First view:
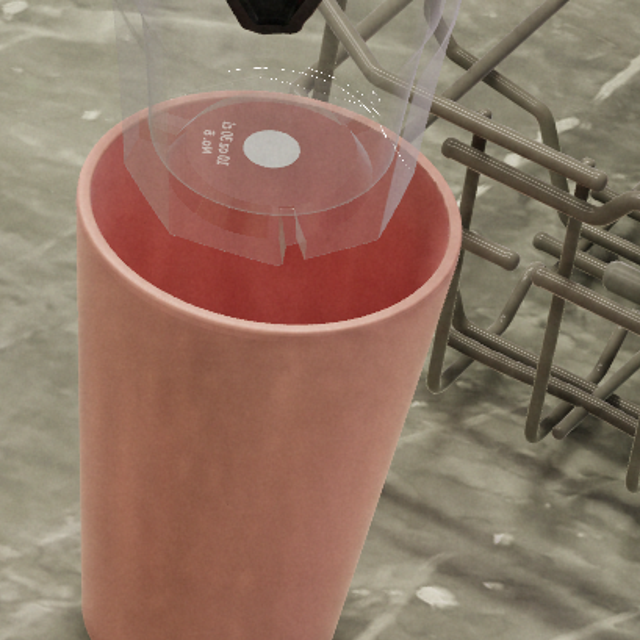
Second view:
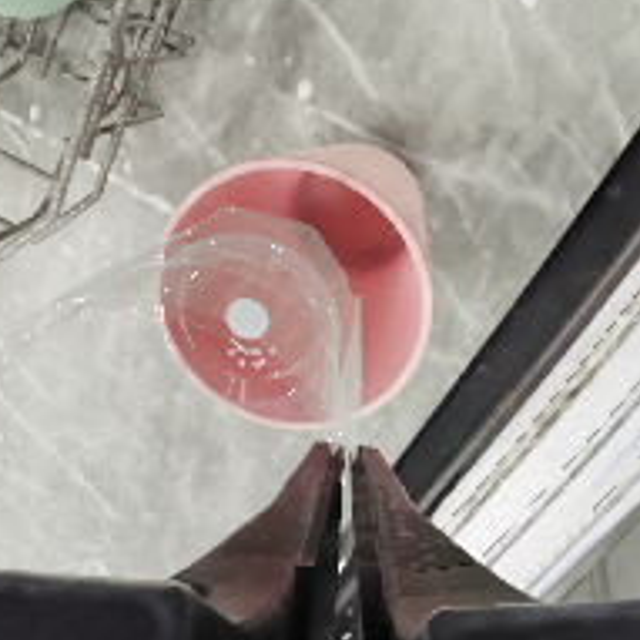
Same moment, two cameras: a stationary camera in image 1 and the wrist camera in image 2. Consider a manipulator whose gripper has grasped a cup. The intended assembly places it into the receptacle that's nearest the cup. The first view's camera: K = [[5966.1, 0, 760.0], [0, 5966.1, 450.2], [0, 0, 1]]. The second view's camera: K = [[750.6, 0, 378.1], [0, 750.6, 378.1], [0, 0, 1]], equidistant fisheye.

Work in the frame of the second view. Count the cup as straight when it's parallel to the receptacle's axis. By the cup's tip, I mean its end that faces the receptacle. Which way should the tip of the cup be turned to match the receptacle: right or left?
Right
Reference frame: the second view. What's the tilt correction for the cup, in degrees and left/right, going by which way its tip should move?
3° right
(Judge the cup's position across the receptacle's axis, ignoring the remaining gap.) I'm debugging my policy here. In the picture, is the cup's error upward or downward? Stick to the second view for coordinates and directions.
Downward
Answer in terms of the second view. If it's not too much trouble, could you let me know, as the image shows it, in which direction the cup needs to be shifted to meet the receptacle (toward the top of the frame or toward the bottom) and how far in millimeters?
Toward the top of the frame, 1.7 mm
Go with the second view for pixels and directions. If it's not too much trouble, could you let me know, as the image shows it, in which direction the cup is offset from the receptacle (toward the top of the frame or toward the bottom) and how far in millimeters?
Toward the bottom of the frame, 1.7 mm
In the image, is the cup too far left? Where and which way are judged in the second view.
Yes
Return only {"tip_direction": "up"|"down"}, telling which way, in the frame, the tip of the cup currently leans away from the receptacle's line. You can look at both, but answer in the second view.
{"tip_direction": "up"}
